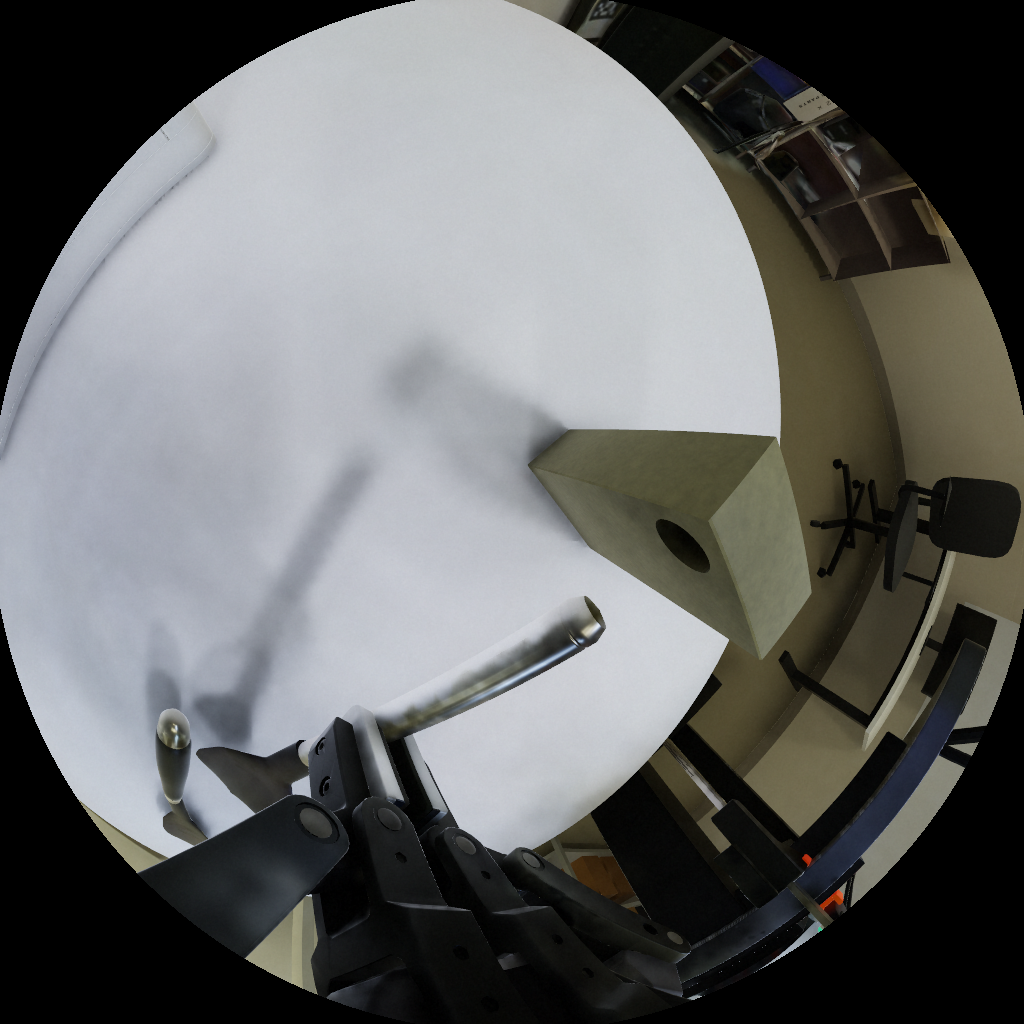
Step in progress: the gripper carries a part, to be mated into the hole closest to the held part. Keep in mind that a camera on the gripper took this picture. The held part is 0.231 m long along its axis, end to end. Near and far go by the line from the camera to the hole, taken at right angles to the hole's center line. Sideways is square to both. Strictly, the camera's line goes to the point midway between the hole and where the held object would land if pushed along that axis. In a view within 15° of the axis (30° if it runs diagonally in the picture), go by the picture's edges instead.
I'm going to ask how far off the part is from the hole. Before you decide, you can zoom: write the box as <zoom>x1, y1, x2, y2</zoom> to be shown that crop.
<zoom>400, 450, 710, 760</zoom>
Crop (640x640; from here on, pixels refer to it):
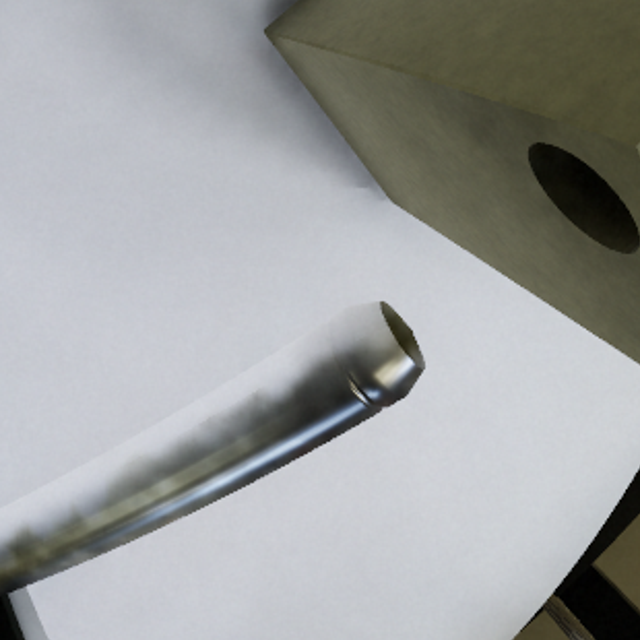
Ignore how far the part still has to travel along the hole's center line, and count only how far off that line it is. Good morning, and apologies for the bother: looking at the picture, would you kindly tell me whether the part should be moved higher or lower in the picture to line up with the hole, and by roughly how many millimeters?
Lower, by 2.9 mm
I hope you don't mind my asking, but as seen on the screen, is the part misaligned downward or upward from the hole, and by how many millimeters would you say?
Upward, 2.9 mm
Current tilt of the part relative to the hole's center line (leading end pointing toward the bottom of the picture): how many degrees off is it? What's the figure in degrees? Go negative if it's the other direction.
8
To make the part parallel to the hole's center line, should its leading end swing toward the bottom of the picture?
No
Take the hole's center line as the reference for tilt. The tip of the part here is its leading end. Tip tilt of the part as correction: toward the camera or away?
As correction, the tip should be tilted 12° away from the camera.
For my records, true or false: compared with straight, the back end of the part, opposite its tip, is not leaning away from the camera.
False
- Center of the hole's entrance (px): (582, 199)
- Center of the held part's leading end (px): (411, 328)
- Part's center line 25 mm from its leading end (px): (213, 455)
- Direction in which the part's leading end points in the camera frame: [0.77, -0.61, -0.18]
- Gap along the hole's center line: 21.7 mm
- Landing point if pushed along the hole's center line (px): (563, 178)
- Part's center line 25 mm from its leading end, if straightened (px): (217, 491)
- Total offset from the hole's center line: 2.9 mm
